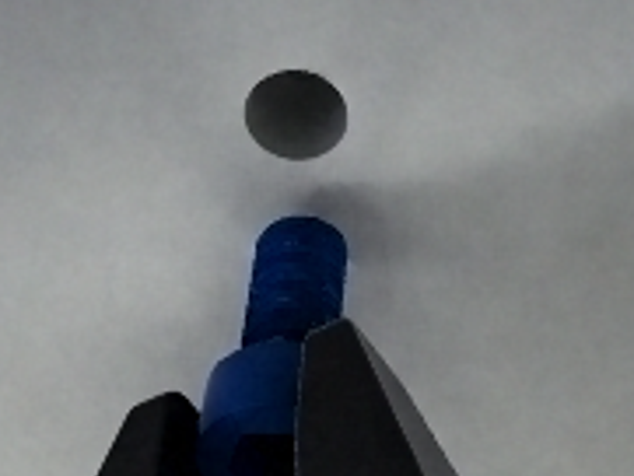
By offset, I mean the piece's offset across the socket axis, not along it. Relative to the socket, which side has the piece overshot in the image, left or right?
Right
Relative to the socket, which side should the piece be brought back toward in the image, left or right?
Left
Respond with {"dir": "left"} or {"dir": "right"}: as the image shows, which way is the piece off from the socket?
{"dir": "right"}
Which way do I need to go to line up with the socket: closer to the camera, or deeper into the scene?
Closer to the camera.
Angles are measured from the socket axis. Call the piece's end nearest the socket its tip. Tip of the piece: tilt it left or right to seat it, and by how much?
Right by 1.7°
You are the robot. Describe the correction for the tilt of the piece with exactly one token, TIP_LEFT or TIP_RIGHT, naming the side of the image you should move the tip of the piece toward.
TIP_RIGHT
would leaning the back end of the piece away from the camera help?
no
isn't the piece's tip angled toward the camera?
yes
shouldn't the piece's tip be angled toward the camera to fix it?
no
